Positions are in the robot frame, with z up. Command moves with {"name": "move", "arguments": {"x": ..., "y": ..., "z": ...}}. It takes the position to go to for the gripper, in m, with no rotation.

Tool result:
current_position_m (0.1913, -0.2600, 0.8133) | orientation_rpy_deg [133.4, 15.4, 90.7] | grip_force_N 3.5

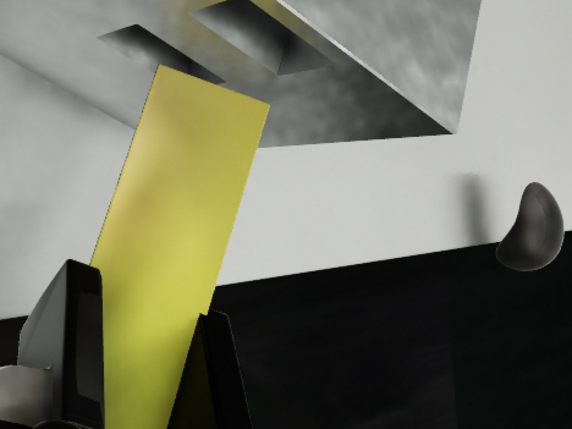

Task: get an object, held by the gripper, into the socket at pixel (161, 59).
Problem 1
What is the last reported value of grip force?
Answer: 3.5 N
